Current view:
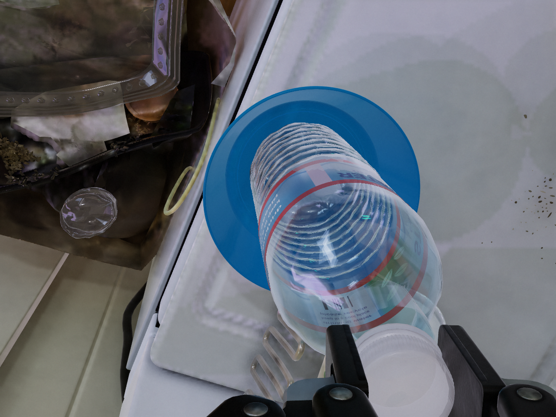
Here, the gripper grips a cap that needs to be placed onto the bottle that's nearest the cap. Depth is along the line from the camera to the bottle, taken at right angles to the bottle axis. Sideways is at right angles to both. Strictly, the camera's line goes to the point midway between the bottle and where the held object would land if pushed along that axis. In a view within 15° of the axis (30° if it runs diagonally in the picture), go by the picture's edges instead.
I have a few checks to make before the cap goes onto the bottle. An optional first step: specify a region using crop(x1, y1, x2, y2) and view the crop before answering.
crop(280, 227, 470, 417)
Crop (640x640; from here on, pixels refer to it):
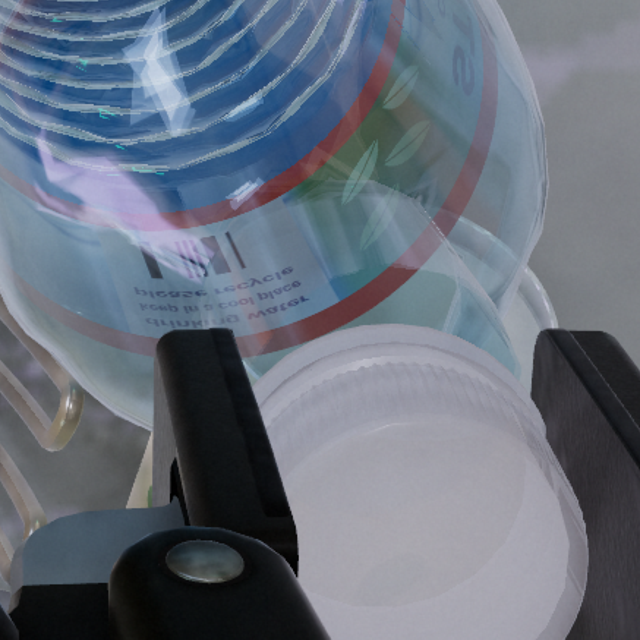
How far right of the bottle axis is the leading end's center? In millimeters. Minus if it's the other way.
-3.3
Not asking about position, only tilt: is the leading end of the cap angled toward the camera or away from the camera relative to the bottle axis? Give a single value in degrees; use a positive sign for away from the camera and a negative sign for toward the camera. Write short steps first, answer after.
If it were straight, the cap would be seen about 38° from end-on
It's seen about 30° from end-on
Its tail end leans 38 - 30 = 8° toward the camera, so its leading end points away from the camera
Final answer: +8
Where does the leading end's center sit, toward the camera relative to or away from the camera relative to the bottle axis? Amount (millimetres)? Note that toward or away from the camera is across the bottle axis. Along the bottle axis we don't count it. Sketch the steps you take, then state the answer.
Leading end at [383, 479], bottle at [381, 394]
Gap along the axis ≈ 3.3 mm
Pushed straight on, it lands at [372, 457]
Its miss has a component of 52.2 px away from the camera
Scale that way ≈ 9.8 px/mm
Offset = 52.2 / 9.8 = 5.3 mm
Final answer: 5.3 mm away
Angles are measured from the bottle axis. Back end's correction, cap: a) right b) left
a
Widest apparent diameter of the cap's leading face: 337 px
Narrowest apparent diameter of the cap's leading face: 304 px
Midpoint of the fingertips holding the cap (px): [377, 432]
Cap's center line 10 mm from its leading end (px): [407, 540]
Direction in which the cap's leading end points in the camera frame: [0.01, -0.21, 0.98]
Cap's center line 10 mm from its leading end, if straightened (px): [421, 551]
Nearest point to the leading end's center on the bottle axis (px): [392, 415]
